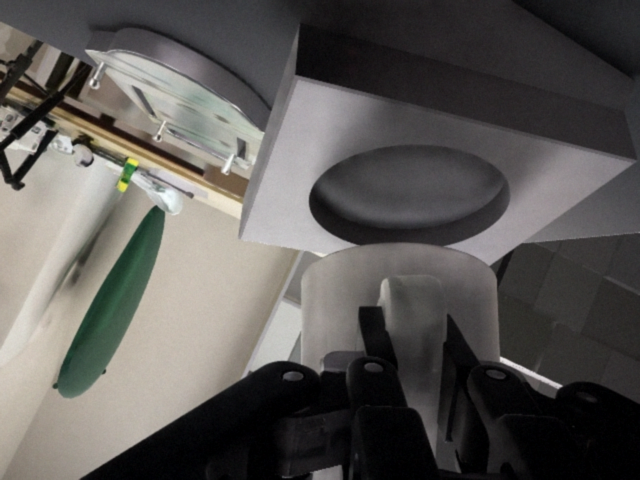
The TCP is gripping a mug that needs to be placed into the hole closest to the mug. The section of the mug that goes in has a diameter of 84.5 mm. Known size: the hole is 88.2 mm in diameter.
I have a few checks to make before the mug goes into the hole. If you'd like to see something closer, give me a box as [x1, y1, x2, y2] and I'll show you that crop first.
[260, 90, 640, 470]
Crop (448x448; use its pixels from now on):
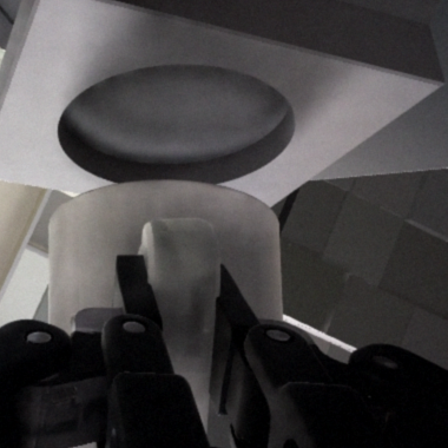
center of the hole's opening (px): (172,137)
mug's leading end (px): (160,229)
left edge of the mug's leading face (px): (49,230)
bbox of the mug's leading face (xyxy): [49, 177, 278, 266]
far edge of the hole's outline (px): (173,189)
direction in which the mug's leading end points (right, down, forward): [0.05, -0.89, 0.45]
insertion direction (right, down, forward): [0.05, -0.88, 0.46]
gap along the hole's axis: 32.1 mm
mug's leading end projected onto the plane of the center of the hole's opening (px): (159,154)
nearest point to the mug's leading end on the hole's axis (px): (175,214)
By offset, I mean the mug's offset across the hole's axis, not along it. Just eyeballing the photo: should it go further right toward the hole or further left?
It should go further right.
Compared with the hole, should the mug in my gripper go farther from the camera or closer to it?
It should go closer to the camera.
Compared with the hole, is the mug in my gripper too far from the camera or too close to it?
It's too far from the camera.
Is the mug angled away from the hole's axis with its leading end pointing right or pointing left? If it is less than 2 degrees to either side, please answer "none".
none
